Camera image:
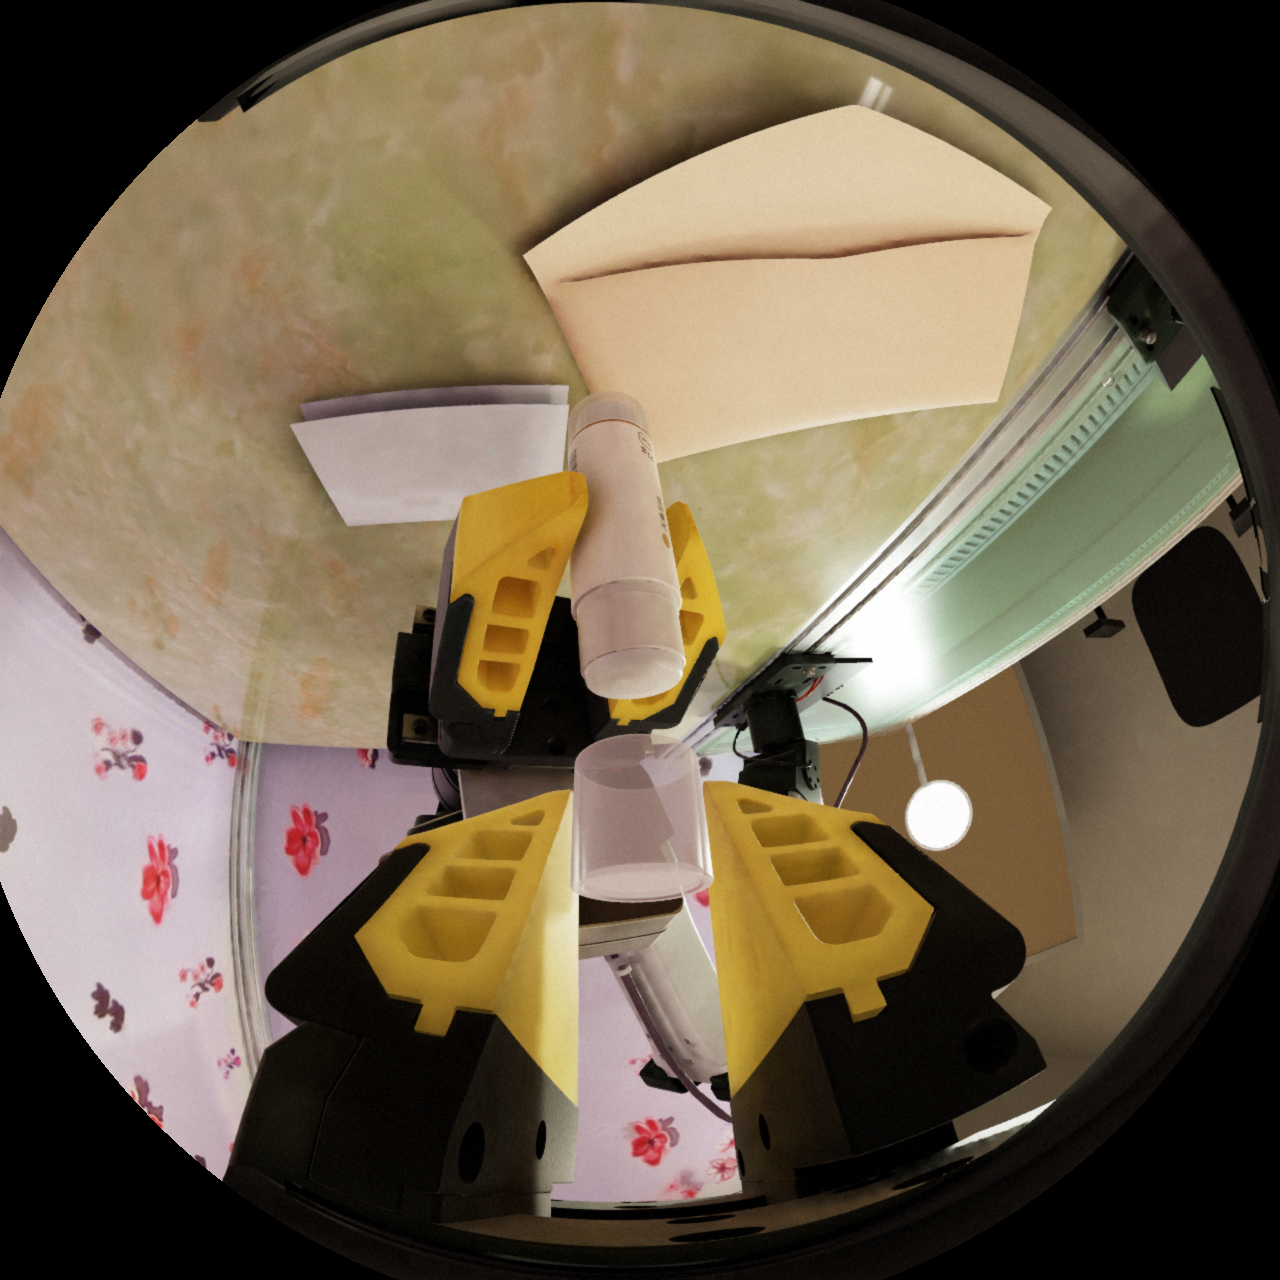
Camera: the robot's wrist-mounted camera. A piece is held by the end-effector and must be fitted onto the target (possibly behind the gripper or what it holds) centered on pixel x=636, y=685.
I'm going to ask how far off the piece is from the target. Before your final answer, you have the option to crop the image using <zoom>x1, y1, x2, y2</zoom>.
<zoom>500, 590, 820, 910</zoom>
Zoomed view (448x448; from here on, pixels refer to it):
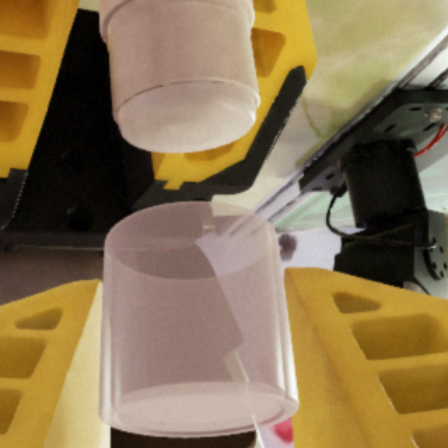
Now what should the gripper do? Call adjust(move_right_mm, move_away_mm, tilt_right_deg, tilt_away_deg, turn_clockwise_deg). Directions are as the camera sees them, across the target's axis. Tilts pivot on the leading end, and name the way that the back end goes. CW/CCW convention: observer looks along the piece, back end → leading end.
adjust(2.0, -4.2, 4, 16, 0)
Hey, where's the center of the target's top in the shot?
(190, 134)
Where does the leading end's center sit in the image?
(191, 245)
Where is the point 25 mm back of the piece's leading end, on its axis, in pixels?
(198, 410)
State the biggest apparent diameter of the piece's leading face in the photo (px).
173 px
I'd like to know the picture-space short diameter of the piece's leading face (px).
81 px
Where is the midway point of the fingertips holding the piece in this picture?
(194, 302)
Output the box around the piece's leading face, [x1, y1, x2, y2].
[104, 199, 277, 281]
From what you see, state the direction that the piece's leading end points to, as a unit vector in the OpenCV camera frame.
[-0.04, -0.73, 0.69]
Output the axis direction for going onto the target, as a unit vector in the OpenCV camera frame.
[-0.12, -0.88, 0.45]
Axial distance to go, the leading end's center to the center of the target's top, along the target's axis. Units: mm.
15.8 mm
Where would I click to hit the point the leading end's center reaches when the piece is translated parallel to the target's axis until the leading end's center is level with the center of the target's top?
(179, 145)
